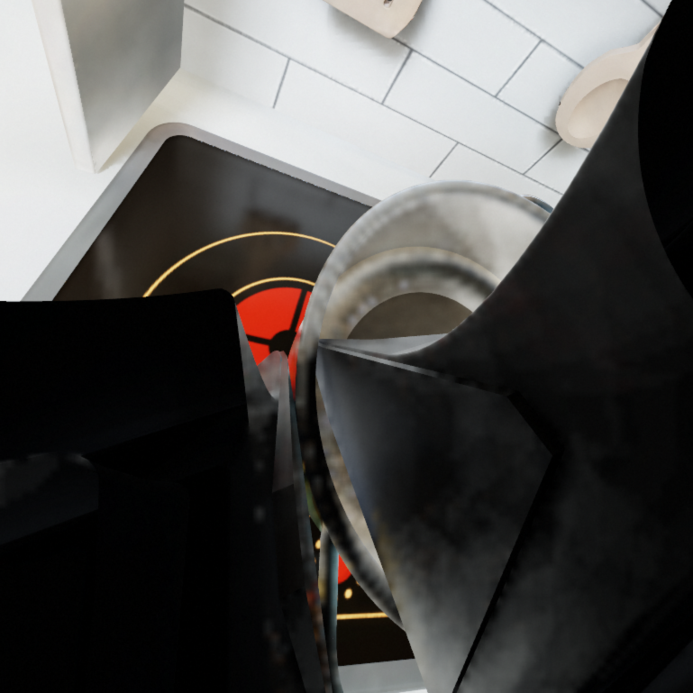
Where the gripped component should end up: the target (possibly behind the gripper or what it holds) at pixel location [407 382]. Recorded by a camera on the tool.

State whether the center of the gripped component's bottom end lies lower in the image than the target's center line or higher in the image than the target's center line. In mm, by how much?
lower, 7.0 mm

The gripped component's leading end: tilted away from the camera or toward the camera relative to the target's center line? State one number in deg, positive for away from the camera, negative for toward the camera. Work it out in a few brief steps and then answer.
Leading end at [433, 389]
10 mm back along its center line: [446, 385]
If it were straight, that would be at [446, 383]
The difference has a component of 0.6 px toward the camera
At about 2.37 px/mm, that's 0.6 / 2.37 = 0.3 mm
Its tail end leans asin(0.3 / 10) = 2° that way, so its leading end points away from the camera
=> 2

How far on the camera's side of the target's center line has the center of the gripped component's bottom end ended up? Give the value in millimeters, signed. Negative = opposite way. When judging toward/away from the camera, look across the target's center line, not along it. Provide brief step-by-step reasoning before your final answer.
Leading end at [433, 389], target at [407, 382]
Gap along the axis ≈ 34.8 mm
Pushed straight on, it lands at [395, 406]
Its miss has a component of 20.2 px toward the camera
Scale that way ≈ 2.07 px/mm
Offset = 20.2 / 2.07 = 9.8 mm
=> 9.8

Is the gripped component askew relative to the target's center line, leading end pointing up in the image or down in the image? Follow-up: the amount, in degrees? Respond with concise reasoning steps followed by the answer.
Leading end at [433, 389]
10 mm back along its center line: [446, 385]
If it were straight, that would be at [446, 383]
The difference has a component of 1.9 px down in the image
At about 2.91 px/mm, that's 1.9 / 2.91 = 0.7 mm
Its tail end leans asin(0.7 / 10) = 4° that way, so its leading end points up in the image
=> up, 4°
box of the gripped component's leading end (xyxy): [302, 272, 529, 547]
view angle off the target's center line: 28°
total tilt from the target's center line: 4°
